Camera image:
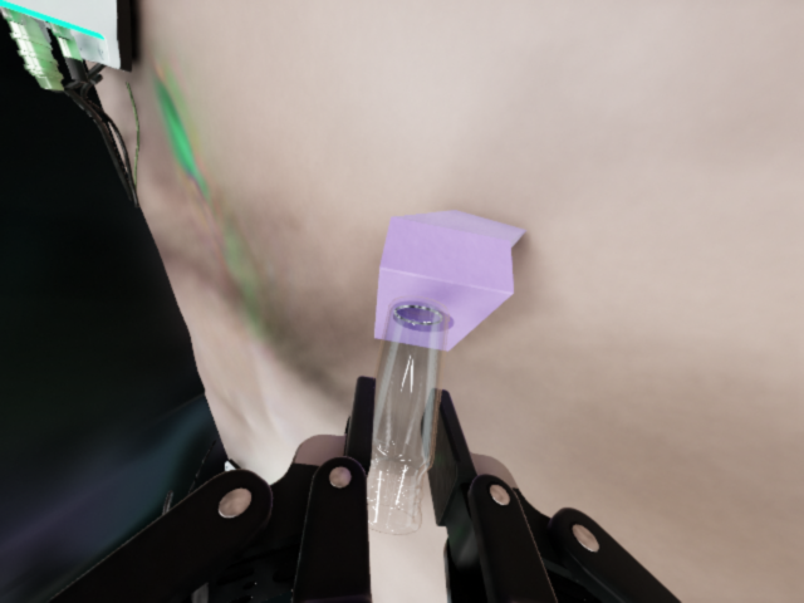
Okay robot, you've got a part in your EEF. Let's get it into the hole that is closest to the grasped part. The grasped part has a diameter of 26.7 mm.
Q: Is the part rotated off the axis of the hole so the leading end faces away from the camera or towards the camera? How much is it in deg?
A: towards, 4°
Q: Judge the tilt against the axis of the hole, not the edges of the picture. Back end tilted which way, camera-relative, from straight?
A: Away from the camera.
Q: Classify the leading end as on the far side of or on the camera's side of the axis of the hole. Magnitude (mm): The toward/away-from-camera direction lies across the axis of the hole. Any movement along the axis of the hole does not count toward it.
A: camera's side, 17.5 mm
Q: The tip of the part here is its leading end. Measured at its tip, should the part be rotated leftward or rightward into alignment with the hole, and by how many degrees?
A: Leftward, 2°
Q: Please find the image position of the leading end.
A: (419, 307)
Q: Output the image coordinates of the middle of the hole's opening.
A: (423, 320)
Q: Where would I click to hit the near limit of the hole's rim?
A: (425, 307)
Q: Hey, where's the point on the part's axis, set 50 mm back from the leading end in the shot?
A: (399, 433)
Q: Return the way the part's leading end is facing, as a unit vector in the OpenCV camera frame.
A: [0.18, -0.91, 0.38]
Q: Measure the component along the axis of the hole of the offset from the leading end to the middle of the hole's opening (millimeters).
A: 1.2 mm
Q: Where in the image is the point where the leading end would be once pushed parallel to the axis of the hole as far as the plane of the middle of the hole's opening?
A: (419, 304)
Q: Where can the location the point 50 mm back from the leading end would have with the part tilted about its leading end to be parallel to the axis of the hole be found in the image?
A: (403, 435)
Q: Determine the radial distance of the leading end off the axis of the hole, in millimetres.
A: 17.7 mm
